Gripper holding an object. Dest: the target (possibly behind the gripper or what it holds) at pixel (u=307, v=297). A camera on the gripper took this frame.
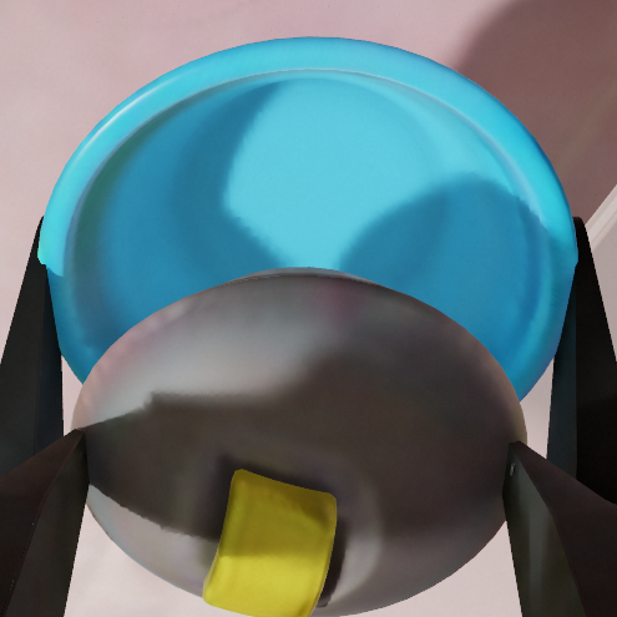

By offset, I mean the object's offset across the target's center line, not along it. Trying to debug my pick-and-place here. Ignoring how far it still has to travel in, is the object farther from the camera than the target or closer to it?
Farther
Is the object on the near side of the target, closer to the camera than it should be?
No
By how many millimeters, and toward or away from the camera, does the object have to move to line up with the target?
13.1 mm toward the camera.
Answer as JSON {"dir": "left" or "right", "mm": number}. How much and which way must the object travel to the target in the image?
{"dir": "right", "mm": 0.6}
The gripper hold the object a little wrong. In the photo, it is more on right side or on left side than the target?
Left side
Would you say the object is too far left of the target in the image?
Yes
